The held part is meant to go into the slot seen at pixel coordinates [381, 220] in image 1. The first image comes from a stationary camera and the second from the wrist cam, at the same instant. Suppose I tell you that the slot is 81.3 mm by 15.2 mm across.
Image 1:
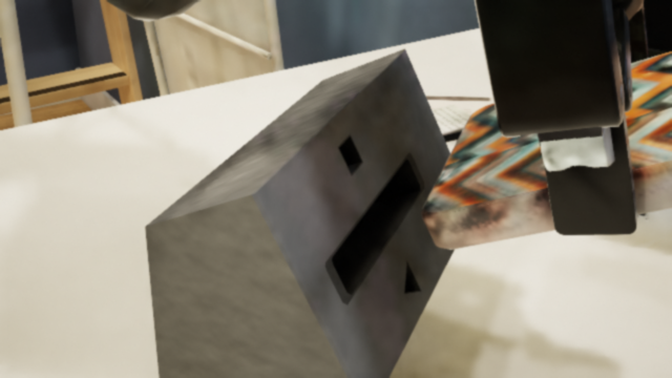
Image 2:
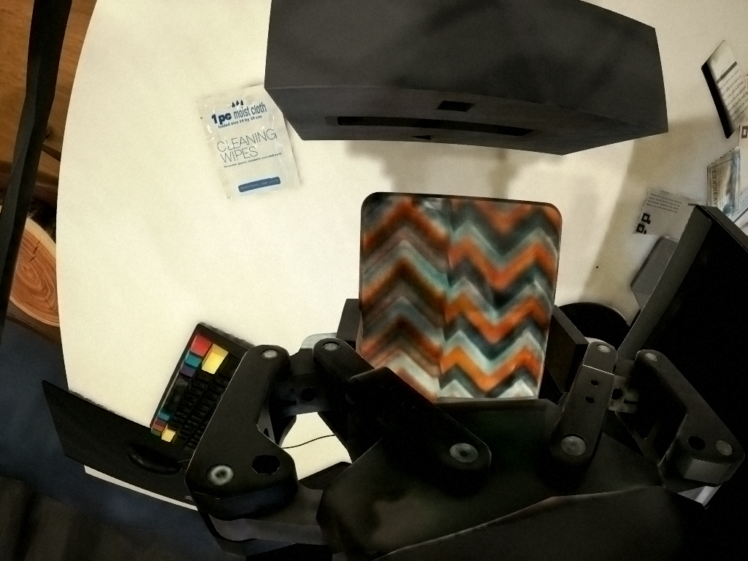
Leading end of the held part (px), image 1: [454, 174]
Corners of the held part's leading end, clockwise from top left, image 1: [470, 111], [484, 142], [434, 251], [416, 214]
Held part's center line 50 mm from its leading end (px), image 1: [592, 140]
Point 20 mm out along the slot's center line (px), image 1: [428, 208]
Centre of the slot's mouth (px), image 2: [437, 124]
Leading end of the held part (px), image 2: [464, 196]
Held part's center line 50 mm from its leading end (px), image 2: [457, 319]
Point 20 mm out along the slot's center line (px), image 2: [437, 171]
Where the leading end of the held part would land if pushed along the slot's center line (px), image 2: [464, 122]
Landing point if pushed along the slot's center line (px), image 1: [383, 193]
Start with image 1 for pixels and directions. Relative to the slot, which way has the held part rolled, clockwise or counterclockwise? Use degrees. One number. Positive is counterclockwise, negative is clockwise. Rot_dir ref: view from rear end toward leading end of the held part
5
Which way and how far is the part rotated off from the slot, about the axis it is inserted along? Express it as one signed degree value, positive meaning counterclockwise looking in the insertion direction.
+5°
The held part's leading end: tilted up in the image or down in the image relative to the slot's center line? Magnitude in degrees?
Up, 1°
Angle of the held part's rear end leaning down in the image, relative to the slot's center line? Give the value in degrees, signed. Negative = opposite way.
1
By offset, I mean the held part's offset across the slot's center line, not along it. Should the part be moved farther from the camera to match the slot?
No
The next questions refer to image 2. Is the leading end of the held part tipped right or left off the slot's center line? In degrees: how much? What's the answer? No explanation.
Right, 1°
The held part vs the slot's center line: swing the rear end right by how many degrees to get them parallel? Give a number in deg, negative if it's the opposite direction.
1
